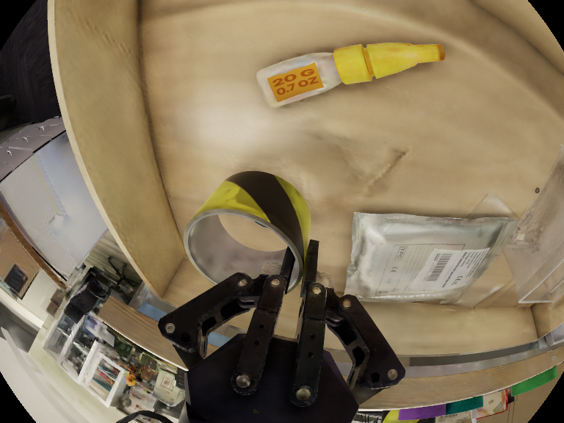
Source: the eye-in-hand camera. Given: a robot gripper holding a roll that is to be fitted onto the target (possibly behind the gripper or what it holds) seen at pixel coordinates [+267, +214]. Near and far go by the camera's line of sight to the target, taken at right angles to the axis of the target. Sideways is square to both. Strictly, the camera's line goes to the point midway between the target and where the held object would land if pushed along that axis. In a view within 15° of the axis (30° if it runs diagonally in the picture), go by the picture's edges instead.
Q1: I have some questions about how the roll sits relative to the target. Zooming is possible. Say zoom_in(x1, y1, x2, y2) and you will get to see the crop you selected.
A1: zoom_in(200, 140, 360, 300)
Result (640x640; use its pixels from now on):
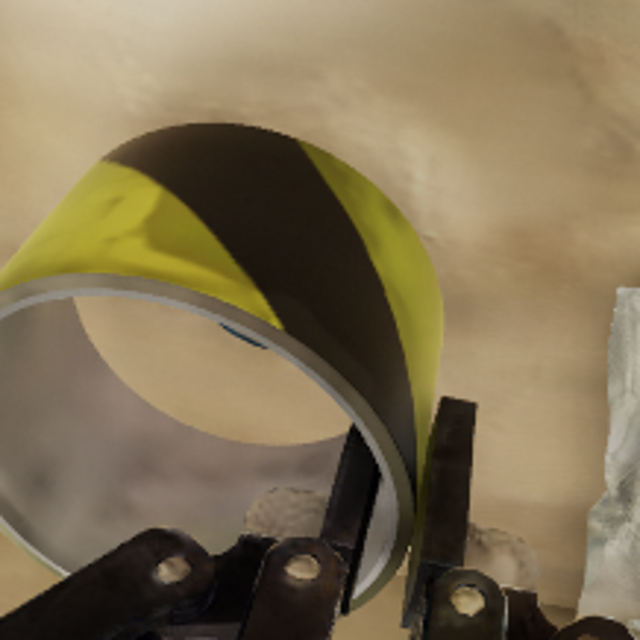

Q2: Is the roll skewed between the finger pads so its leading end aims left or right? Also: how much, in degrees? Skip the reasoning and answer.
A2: 0°

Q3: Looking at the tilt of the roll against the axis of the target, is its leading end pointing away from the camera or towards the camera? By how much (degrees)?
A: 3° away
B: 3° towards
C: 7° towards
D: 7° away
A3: D

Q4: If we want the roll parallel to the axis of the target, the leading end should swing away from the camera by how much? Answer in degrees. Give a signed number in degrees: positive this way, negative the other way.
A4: -7

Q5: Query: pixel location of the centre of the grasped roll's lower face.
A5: (239, 309)

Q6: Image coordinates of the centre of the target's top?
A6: (269, 296)

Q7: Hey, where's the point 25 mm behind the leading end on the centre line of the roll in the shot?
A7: (204, 385)

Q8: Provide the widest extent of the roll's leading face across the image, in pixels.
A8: 405

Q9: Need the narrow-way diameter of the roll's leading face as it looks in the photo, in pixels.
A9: 318

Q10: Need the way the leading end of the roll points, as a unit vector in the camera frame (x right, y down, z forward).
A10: [0.18, -0.55, 0.81]

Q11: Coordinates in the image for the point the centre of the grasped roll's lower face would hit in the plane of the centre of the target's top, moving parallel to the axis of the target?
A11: (253, 278)

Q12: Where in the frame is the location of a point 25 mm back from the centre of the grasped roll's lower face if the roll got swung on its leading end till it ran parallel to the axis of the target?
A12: (201, 395)
